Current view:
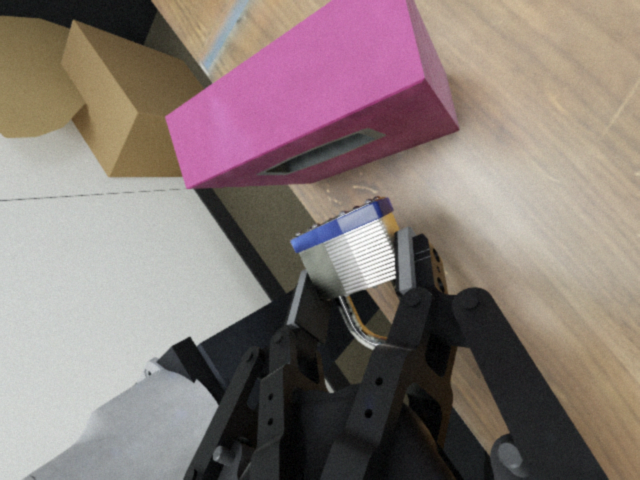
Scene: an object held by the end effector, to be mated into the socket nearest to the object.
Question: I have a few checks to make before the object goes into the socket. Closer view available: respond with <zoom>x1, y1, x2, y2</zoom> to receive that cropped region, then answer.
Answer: <zoom>170, 80, 460, 370</zoom>
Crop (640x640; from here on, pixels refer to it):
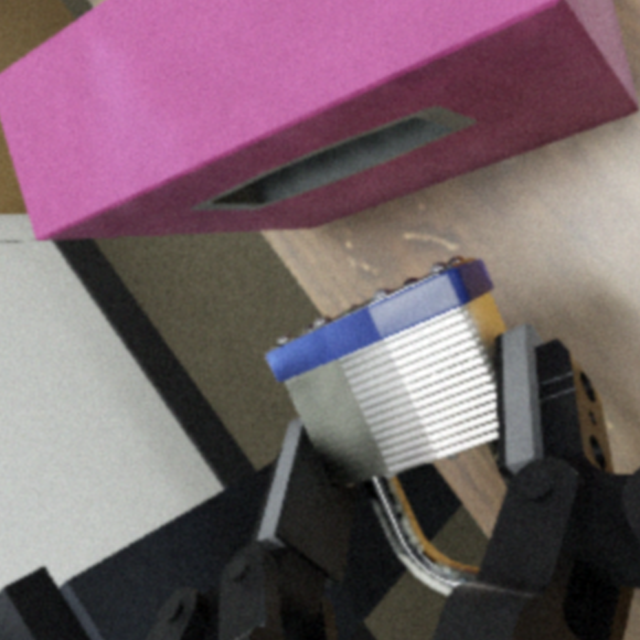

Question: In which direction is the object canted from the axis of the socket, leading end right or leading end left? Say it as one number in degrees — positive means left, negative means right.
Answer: 8.7

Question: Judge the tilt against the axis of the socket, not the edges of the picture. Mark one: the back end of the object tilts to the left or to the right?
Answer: right

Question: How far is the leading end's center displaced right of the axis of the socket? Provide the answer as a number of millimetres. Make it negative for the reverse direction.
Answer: 0.3

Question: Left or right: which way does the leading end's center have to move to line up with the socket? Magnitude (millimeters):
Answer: left, 0.3 mm

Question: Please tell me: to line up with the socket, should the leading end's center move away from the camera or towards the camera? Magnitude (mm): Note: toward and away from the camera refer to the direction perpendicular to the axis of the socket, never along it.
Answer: Hard to tell from this view: somewhere between 1.0 mm towards and 10.0 mm away. I'd look again from closer, or from another side.
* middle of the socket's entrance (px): [328, 167]
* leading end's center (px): [365, 297]
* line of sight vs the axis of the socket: 78.3 deg
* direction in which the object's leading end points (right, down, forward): [-0.41, -0.91, -0.02]

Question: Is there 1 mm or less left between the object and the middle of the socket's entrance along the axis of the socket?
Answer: no
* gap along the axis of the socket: 31.8 mm
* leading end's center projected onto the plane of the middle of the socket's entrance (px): [328, 162]
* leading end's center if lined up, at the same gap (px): [364, 297]
